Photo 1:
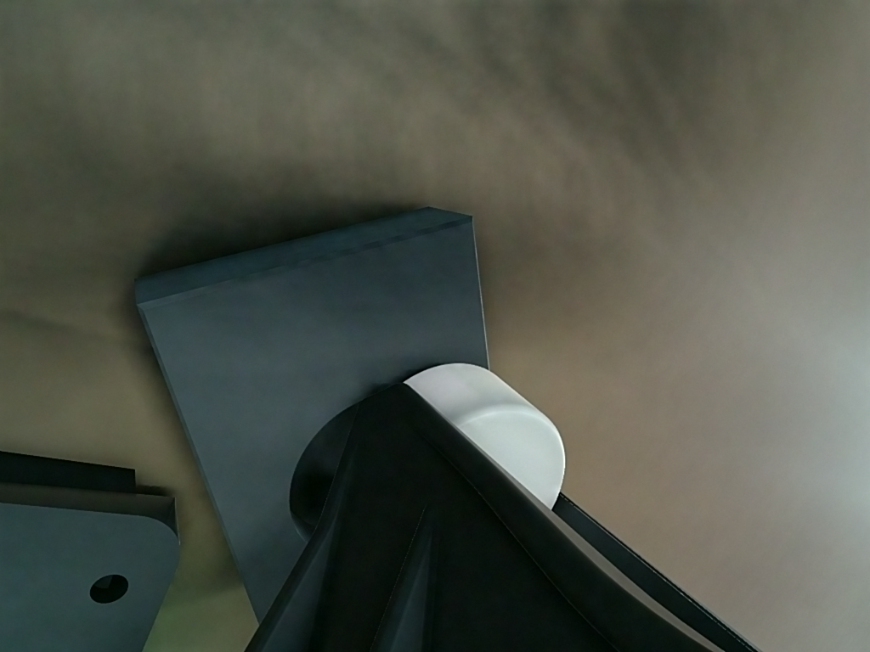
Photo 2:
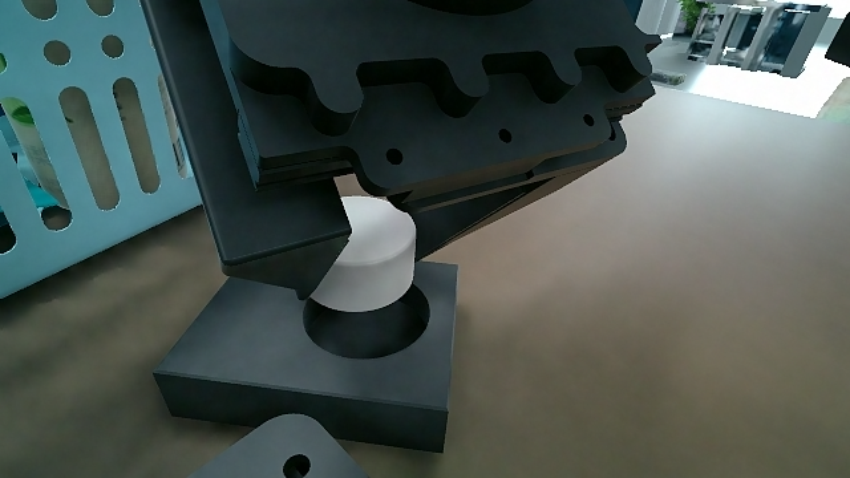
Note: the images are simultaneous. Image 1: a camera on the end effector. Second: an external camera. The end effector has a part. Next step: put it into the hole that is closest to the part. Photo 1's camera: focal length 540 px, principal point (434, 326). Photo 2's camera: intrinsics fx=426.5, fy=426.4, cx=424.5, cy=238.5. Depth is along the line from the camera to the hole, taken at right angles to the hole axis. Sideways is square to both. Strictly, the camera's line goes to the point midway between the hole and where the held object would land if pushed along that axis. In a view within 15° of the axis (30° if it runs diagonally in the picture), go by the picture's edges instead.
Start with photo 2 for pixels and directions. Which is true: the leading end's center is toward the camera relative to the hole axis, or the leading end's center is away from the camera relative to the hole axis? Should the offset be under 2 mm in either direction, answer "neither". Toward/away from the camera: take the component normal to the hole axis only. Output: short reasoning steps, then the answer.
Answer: Photo 2: leading end at (357, 271), hole at (367, 309)
Photo 1: leading end at (440, 444), hole at (382, 478)
Let g be the gap along the axis, d the offset away from photo 2's camera, and s the offset to the right in photo 2
s ≈ -2.8 mm
In photo 2 it looks 13.5 mm out along the axis: 0.74 g + 0.68 d + 0.01 s = 13.5
In photo 1 it looks 14.4 mm across the axis (right is positive): 1.0 d - 0.09 s = 14.4
Solving: g = 5.3 mm, d = 14.1 mm
=> away
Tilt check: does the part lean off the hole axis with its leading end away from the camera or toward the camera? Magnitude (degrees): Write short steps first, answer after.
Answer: If it were straight, the part would be seen about 52° from end-on
It's seen about 49° from end-on
Its back end leans 52 - 49 = 3° toward the camera, so its leading end points away from the camera
=> away, 3 degrees
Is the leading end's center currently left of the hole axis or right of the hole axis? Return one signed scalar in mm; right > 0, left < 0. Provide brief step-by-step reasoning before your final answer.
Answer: Leading end at (357, 271), hole at (367, 309)
Gap along the axis ≈ 5.3 mm
Pushed straight in, it lands at (358, 283)
Its miss has a component of 8.1 px left
Scale that way ≈ 2.92 px/mm
Offset = 8.1 / 2.92 = 2.8 mm
=> -2.8
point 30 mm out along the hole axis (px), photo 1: (449, 565)
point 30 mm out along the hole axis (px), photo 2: (365, 234)
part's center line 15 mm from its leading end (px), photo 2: (357, 237)
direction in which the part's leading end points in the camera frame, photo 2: [-0.08, 0.80, 0.60]
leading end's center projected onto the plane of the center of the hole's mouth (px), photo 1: (429, 433)
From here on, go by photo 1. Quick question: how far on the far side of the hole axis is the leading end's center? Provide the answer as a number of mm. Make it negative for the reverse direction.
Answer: -0.2
